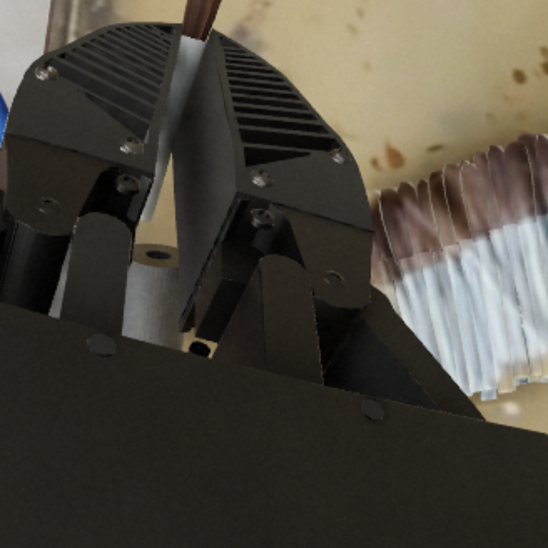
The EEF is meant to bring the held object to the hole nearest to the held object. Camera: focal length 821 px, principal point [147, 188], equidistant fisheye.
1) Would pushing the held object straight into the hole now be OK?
Not yet. Tilt the held object's rear end 9 degrees left, pivoting on its leading end. Move the held object 4.7 mm right and 3.5 mm to the far side. Then slide it straight in.
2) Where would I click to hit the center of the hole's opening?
[158, 255]
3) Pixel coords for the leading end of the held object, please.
[141, 218]
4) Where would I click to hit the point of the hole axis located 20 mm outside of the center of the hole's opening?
[169, 167]
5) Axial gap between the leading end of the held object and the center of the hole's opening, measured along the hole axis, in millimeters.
9.1 mm
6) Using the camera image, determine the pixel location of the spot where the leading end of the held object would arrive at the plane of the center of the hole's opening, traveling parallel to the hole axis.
[136, 257]
